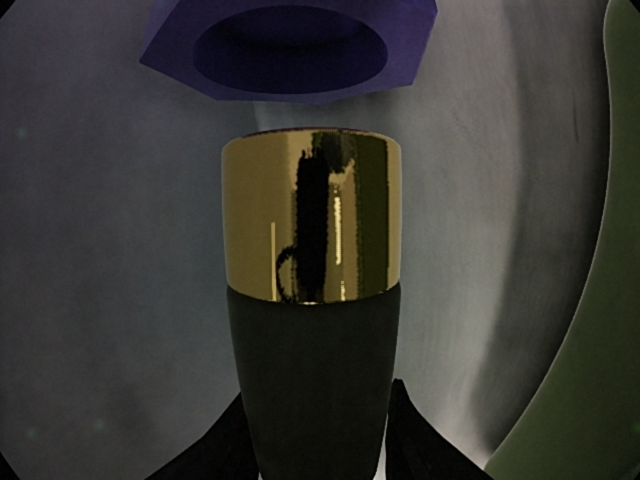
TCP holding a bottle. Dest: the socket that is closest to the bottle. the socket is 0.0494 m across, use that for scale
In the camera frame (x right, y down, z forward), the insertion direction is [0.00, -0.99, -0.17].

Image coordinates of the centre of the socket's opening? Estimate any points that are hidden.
(289, 62)

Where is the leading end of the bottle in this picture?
(311, 147)

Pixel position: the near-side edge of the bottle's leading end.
(316, 124)

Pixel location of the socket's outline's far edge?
(291, 94)

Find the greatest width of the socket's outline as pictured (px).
196 px

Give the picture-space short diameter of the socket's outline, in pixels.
89 px

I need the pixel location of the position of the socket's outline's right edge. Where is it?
(384, 67)

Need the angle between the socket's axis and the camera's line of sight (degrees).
63°

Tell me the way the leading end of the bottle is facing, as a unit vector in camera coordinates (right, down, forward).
[-0.01, -0.99, -0.15]

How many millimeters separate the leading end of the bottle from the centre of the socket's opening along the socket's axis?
22.8 mm

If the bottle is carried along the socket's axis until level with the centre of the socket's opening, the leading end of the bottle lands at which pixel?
(311, 66)

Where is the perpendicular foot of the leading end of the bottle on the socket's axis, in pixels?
(288, 146)

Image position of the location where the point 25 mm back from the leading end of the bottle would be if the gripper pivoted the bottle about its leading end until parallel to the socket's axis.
(311, 245)

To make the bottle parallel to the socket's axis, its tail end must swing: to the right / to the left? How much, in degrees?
Left, 1°

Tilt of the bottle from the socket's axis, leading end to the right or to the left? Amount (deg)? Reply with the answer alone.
Left, 1°

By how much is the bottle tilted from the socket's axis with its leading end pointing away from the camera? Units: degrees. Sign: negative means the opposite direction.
1

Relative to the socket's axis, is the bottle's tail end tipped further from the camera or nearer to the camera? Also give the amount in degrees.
Nearer, 1°

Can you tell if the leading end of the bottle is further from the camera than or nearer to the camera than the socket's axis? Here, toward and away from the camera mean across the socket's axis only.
Further
